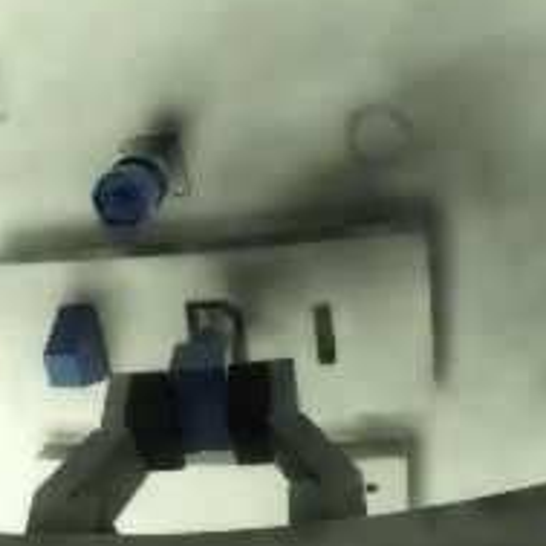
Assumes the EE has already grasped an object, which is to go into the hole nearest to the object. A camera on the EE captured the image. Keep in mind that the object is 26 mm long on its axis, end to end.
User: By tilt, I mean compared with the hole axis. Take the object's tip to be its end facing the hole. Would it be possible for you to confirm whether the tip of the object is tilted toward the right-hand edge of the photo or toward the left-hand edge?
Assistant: It is tilted toward the left-hand edge.

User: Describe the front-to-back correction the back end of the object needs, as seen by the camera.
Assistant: Leaning away from the camera

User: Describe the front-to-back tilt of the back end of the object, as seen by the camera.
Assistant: Leaning toward the camera

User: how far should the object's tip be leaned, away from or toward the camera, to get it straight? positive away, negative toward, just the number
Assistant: -5°
